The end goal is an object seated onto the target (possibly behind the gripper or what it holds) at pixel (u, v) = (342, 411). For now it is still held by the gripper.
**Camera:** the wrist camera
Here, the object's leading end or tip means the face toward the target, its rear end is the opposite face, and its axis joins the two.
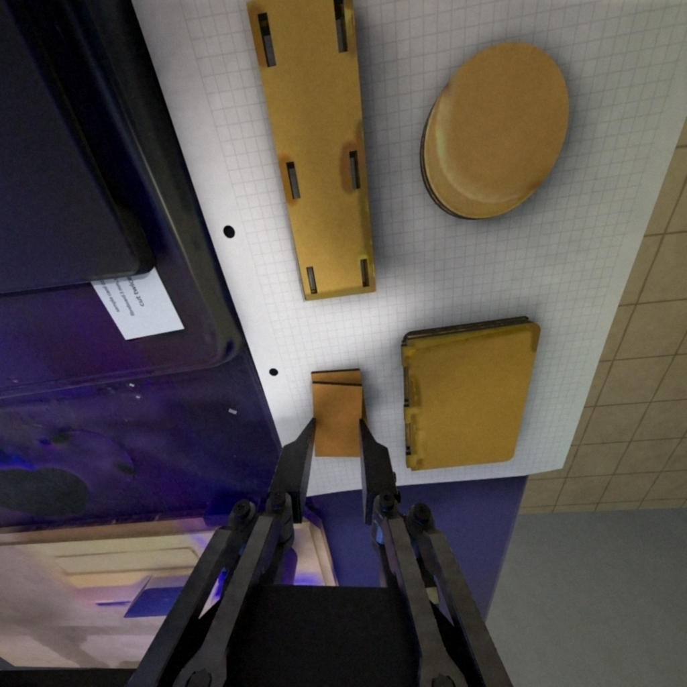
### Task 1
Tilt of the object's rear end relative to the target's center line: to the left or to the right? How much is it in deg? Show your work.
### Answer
Leading end at (338, 420)
10 mm back along its center line: (337, 431)
If it were straight, that would be at (337, 431)
The difference has a component of 0.1 px to the left
At about 1.58 px/mm, that's 0.1 / 1.58 = 0.1 mm
Its rear end leans asin(0.1 / 10) = 1° that way, so its leading end points to the right
Answer: left, 1°

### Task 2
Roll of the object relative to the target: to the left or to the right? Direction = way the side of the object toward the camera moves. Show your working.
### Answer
Across its leading end, its midline runs from (314, 420) to (362, 421)
Matched to the target, that would run from (314, 422) to (362, 418)
So it's rolled about 8° to the right
Answer: right

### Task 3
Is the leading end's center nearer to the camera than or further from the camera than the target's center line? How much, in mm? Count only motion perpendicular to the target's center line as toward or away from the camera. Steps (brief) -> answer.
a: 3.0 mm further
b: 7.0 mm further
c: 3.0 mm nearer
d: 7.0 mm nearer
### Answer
Leading end at (338, 420), target at (342, 411)
Gap along the axis ≈ 1.1 mm
Pushed straight on, it lands at (338, 419)
Its miss has a component of 8.3 px further from the camera
Scale that way ≈ 1.18 px/mm
Offset = 8.3 / 1.18 = 7.0 mm
Answer: b

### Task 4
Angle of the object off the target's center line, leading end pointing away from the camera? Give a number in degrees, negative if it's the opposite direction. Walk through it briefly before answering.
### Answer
If it were straight, the object would be seen about 42° from end-on
It's seen about 43° from end-on
Its rear end leans 43 - 42 = 1° further from the camera, so its leading end points nearer to the camera
Answer: -1

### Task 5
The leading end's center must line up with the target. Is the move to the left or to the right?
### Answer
right

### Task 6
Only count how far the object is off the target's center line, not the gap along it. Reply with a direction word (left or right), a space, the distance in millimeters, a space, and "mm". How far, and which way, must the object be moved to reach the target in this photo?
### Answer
right 2.9 mm

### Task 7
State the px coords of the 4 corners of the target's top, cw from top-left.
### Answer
(310, 374), (363, 368), (370, 443), (325, 447)

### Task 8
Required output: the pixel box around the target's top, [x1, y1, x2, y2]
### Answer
[310, 368, 370, 447]

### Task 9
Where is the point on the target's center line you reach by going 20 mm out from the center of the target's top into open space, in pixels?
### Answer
(342, 434)

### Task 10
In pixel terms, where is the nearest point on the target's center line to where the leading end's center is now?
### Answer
(342, 412)

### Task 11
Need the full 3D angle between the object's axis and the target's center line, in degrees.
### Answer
0°
